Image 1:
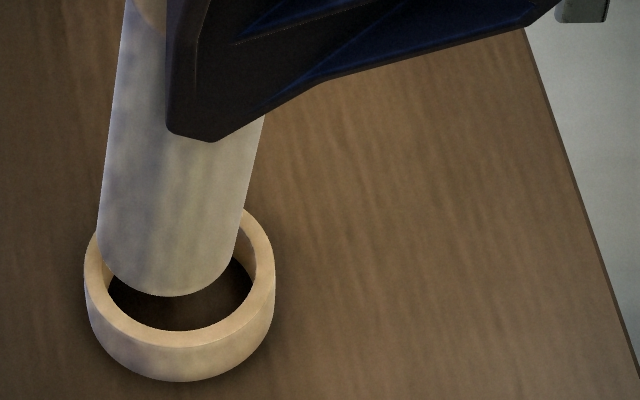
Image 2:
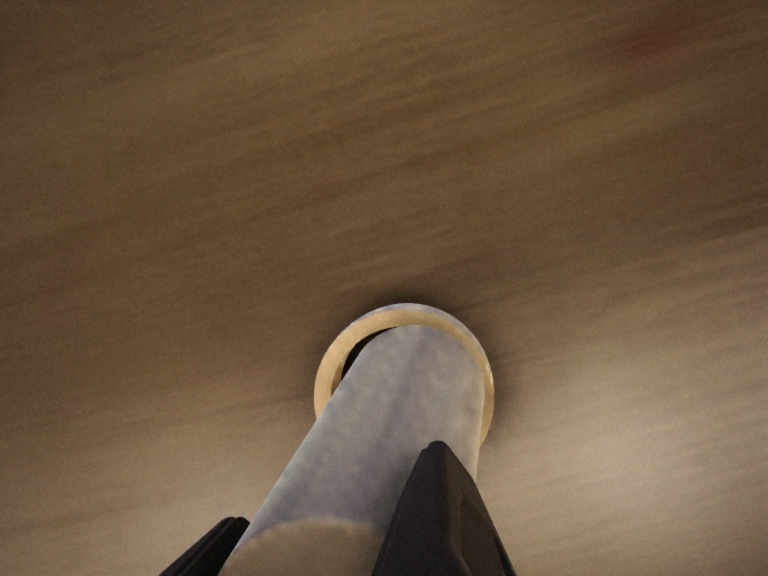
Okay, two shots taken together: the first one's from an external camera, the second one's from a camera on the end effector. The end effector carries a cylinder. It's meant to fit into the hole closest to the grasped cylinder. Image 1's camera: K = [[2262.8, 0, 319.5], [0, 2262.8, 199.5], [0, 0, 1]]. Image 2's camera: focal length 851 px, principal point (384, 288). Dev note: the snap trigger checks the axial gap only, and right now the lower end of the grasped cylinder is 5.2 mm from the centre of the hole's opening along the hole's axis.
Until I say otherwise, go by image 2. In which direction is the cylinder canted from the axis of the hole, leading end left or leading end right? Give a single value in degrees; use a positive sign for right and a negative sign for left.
3
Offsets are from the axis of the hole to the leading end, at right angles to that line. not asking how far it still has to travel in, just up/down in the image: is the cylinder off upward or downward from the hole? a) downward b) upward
b
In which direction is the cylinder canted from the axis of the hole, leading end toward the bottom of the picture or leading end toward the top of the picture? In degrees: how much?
Up, 8 deg
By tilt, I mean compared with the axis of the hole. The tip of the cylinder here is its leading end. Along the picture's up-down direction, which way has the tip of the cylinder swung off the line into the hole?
Upward
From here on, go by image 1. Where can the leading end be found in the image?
(165, 237)
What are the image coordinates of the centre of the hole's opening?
(179, 265)
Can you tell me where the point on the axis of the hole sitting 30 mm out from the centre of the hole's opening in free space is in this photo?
(175, 183)
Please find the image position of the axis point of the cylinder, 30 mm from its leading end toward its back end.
(179, 161)
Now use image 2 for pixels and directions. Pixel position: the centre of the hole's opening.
(402, 399)
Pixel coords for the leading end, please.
(416, 389)
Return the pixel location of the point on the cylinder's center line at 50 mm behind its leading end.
(383, 489)
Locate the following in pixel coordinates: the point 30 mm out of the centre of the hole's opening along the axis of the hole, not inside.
(391, 431)
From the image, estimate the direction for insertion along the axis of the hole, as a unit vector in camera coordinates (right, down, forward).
[0.10, -0.07, 0.99]
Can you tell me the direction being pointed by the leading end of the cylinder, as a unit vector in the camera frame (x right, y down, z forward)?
[0.14, -0.20, 0.97]
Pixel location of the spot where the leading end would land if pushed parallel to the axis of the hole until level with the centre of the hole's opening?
(417, 385)
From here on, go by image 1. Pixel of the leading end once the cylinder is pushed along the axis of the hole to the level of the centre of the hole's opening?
(166, 251)
